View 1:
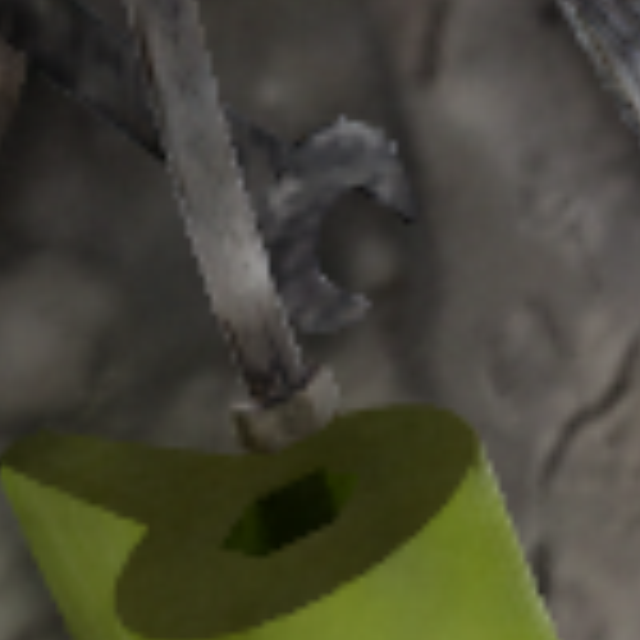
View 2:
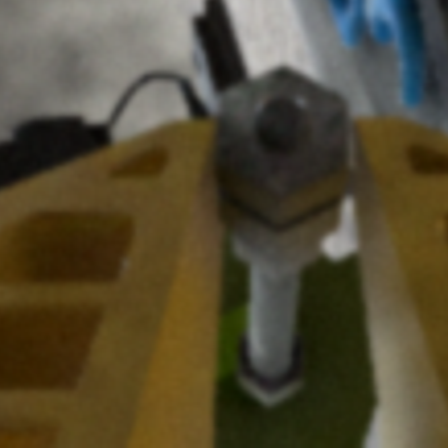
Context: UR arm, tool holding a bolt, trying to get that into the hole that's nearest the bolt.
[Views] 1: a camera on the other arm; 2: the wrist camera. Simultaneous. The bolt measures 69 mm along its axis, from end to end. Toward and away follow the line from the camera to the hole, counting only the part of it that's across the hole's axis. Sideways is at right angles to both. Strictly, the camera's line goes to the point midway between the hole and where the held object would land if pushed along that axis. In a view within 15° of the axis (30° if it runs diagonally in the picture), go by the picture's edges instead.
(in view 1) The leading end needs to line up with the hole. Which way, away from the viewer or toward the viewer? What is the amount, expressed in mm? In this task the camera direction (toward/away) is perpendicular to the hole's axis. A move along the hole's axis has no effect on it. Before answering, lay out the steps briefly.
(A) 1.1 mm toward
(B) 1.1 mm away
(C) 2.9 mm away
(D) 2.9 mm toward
View 1: leading end at [291, 425], hole at [290, 511]
View 2: leading end at [270, 364], hole at [250, 353]
Let g be the gap along the axis, d the offset away from view 1's camera, and s the offset to the right in view 1
s ≈ 3.3 mm
In view 1 it looks 6.8 mm out along the axis: 0.93 g + 0.36 d = 6.8
In view 2 it looks 2.9 mm across the axis (right is positive): 1.0 d - 0.01 s = 2.9
Solving: g = 6.2 mm, d = 2.9 mm
Answer: D
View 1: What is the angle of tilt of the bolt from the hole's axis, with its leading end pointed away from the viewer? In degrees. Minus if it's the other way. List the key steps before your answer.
If it were straight, the bolt would be seen about 72° from end-on
It's seen about 72° from end-on
Its rear end leans 72 - 72 = 0°
Answer: 0
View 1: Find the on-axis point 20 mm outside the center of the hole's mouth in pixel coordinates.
[213, 303]
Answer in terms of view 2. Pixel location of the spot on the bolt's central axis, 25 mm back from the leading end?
[273, 297]
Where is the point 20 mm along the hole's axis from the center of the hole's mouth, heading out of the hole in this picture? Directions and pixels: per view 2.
[251, 306]
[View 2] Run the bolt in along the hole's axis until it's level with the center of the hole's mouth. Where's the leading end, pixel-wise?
[269, 377]
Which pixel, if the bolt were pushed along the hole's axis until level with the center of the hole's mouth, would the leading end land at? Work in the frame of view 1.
[315, 486]
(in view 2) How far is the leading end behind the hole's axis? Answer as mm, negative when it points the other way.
-3.2
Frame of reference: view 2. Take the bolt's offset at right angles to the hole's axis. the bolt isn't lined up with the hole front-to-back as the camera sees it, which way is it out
forward, toward the camera
